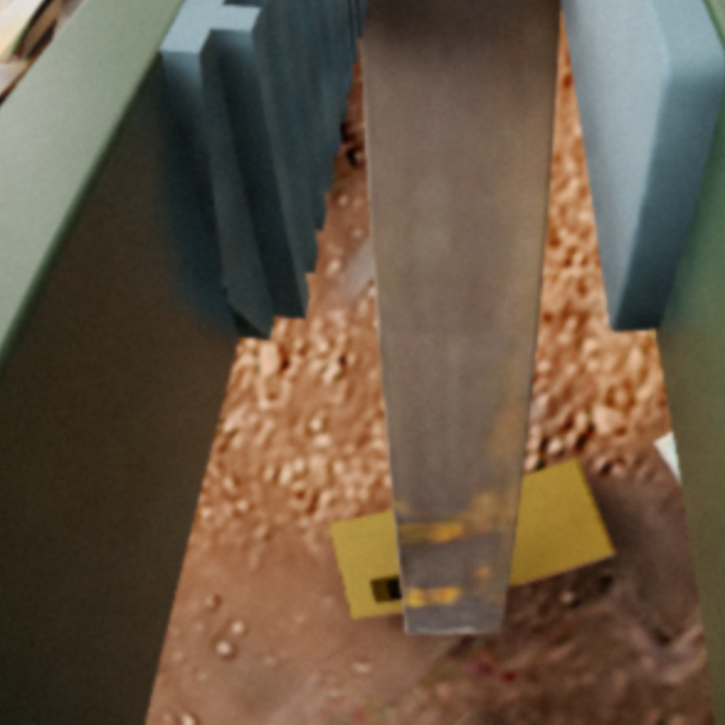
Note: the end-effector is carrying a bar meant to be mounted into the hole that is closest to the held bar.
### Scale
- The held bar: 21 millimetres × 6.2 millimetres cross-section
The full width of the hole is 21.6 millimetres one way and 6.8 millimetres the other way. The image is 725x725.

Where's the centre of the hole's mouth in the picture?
(416,583)
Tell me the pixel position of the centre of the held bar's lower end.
(453,623)
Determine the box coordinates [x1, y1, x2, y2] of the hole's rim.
[369, 560, 465, 604]
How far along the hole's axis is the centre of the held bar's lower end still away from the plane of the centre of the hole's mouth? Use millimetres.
Unclear from nearly end-on: about 0 to 14 mm. A side view would settle it.
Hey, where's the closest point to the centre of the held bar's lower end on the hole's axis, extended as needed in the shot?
(410,583)
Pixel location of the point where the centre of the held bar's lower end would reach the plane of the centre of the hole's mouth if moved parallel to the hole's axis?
(459,621)
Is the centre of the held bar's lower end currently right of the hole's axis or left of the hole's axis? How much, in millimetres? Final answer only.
10 mm right
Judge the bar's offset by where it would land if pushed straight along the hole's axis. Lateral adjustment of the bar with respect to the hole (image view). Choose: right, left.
Left
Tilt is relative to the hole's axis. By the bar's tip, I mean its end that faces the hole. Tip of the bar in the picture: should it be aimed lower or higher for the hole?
higher
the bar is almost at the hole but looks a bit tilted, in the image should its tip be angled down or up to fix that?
its tip should be angled up.
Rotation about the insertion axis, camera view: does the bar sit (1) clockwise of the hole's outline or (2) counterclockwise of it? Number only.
1
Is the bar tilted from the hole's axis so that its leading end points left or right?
Left
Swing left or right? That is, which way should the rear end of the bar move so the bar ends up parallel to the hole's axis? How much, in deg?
9° left
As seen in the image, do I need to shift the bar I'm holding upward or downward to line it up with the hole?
upward
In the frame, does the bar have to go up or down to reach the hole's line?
It has to go up in the frame.
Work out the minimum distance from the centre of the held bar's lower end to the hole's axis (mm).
14
